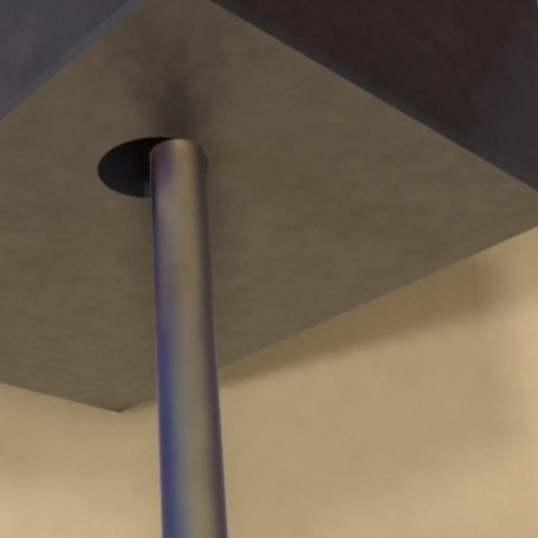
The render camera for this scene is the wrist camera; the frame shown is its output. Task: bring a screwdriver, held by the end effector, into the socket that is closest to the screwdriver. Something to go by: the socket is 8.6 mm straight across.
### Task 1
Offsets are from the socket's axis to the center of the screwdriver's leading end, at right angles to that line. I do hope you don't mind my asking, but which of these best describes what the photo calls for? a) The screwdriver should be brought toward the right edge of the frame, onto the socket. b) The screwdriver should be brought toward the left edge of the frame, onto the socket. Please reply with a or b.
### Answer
b

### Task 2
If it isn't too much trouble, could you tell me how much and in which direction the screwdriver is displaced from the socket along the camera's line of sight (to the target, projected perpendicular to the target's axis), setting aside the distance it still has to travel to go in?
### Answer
4 mm toward the camera

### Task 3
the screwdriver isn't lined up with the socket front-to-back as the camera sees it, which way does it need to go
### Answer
back, away from the camera
